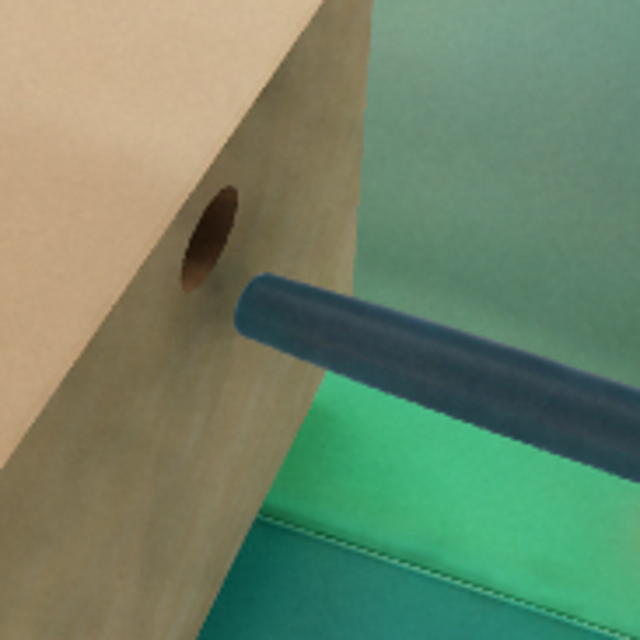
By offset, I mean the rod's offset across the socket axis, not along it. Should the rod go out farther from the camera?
No
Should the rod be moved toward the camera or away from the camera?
toward the camera
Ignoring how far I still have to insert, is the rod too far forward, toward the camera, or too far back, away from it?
It's too far back.
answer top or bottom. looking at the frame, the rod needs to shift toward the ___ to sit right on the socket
top
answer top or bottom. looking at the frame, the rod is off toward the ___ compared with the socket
bottom
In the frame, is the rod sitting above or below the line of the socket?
Below
